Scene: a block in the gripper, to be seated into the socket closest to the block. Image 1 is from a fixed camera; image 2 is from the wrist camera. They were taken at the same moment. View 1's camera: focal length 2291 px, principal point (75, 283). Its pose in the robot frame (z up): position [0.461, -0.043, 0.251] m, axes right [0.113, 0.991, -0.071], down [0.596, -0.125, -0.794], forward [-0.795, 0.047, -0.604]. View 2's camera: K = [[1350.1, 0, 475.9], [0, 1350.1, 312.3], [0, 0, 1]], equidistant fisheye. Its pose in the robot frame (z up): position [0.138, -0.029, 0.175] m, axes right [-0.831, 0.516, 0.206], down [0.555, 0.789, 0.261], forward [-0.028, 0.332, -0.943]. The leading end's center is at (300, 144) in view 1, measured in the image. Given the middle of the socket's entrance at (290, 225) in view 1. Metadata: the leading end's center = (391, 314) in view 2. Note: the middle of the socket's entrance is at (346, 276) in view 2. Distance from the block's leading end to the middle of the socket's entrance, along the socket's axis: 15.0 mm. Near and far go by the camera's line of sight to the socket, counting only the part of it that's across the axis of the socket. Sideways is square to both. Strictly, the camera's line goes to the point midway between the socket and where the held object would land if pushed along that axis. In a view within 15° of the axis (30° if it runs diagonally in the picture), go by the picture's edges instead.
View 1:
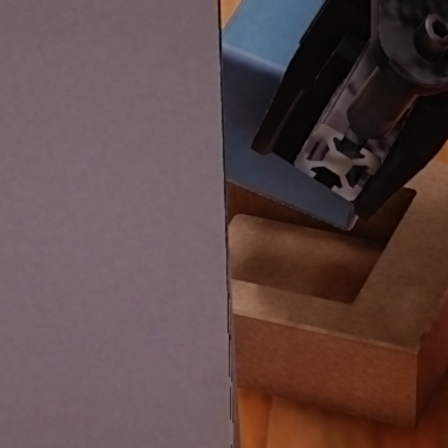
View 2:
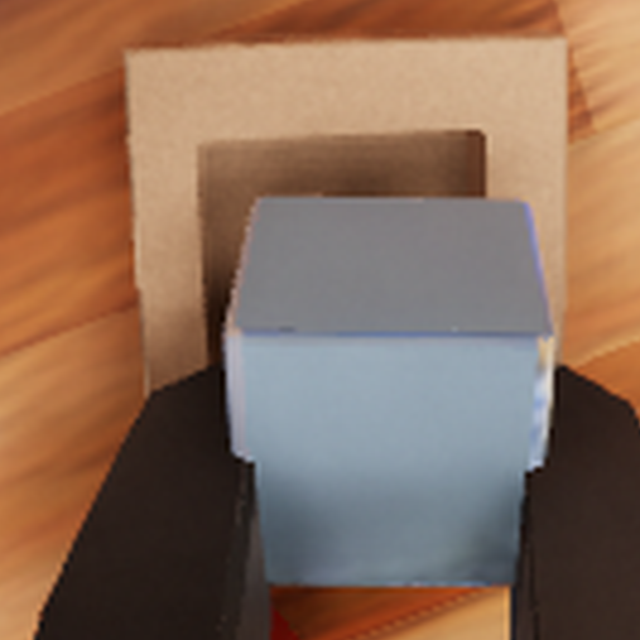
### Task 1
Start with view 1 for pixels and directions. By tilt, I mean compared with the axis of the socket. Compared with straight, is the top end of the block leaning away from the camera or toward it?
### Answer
Toward
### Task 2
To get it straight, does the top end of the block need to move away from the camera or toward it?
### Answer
Away
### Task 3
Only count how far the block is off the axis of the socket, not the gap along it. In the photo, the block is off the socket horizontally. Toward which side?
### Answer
The right side
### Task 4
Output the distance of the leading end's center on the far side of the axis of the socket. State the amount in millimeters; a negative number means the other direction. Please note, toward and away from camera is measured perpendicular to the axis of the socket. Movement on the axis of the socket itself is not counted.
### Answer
2.7
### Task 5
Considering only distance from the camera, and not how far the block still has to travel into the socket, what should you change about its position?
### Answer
Move it closer to the camera
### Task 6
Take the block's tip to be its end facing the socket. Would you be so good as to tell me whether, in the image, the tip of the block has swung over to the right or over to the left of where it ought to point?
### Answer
It has swung 10° over to the left.
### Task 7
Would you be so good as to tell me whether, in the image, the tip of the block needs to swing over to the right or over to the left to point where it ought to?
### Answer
It needs to swing 10° over to the right.
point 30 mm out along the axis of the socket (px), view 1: (287, 79)
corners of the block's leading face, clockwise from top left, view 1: (255, 58), (411, 122), (348, 236), (187, 168)
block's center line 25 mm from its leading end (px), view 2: (389, 445)
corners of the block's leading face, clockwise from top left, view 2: (254, 192), (531, 196), (516, 424), (264, 422)
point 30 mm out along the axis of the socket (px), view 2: (381, 347)
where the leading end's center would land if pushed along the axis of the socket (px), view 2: (373, 282)
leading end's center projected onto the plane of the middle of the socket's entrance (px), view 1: (301, 216)
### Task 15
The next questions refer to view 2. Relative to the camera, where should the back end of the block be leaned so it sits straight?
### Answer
Toward the camera
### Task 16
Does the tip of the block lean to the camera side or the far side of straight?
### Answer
It leans to the camera side, by 9°.
